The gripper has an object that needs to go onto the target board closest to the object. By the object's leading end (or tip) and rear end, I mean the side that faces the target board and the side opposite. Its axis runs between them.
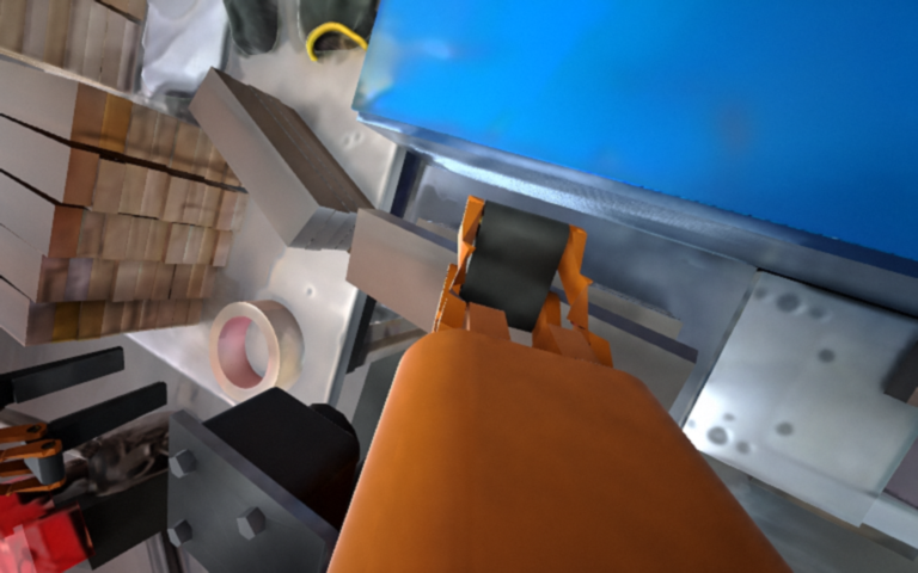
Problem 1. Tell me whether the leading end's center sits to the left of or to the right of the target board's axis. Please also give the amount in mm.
Left, 4.8 mm
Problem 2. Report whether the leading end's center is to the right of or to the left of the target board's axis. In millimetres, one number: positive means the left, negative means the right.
+4.8
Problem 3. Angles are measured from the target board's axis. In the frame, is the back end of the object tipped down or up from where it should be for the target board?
down
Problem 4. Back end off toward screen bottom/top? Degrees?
Toward screen bottom, 5°
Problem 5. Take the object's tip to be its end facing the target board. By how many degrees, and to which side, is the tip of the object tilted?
13° to the right
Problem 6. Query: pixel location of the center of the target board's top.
[520, 296]
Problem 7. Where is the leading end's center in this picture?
[487, 304]
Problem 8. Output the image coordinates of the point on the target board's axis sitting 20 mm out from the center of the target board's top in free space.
[512, 298]
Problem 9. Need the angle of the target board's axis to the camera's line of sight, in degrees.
13°
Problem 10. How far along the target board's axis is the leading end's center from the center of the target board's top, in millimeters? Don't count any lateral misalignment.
Unclear when looking along the axis: about 48 to 72 mm. A side view would help.
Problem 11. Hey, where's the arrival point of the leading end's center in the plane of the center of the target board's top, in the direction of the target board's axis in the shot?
[512, 297]
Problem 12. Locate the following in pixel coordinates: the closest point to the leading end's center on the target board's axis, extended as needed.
[496, 302]
